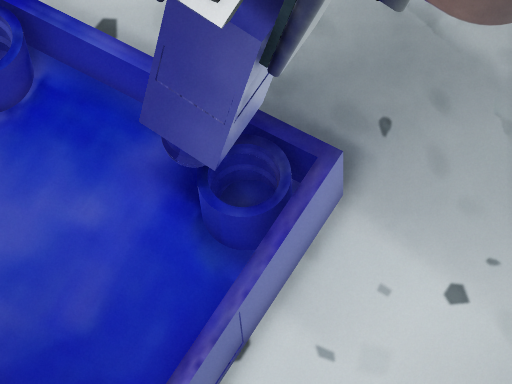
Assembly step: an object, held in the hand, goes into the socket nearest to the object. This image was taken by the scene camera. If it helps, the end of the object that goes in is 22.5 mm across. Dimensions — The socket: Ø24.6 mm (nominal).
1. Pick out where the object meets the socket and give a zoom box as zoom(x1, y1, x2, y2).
zoom(100, 0, 390, 290)
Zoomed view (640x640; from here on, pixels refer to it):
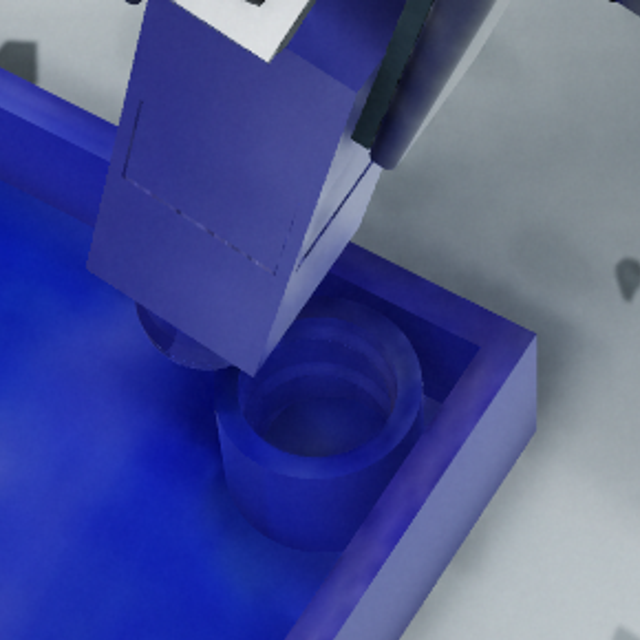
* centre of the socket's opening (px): (317, 386)
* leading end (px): (203, 309)
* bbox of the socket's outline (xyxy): [238, 317, 397, 457]
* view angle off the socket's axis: 29°
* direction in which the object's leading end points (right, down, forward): [-0.15, 0.34, 0.93]
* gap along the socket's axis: 7.8 mm
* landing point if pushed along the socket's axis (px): (207, 334)
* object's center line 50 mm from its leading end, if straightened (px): (177, 133)
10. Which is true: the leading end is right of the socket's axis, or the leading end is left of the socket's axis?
left
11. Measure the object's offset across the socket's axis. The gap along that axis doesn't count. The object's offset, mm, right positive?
-16.1 mm
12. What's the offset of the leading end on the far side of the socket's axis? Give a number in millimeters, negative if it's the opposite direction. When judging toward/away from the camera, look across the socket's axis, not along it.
+11.8
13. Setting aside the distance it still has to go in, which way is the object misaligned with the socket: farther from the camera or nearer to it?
Farther
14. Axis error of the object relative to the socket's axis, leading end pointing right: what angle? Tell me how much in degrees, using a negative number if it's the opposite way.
-10
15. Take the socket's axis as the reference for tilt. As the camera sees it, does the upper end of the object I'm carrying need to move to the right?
No
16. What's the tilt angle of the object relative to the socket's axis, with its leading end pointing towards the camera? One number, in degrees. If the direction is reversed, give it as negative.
-10
